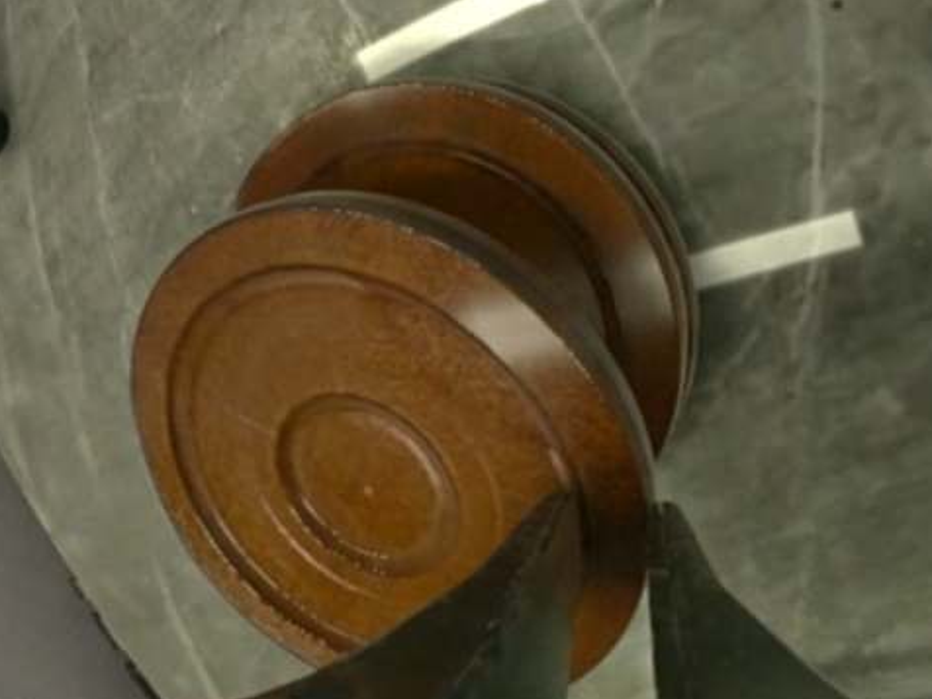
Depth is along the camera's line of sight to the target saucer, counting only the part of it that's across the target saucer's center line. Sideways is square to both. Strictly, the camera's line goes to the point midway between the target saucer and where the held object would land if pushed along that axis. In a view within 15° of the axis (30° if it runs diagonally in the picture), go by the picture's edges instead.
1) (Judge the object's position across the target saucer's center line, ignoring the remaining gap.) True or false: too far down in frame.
True

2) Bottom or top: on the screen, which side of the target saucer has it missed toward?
bottom

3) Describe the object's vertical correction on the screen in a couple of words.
Move it up
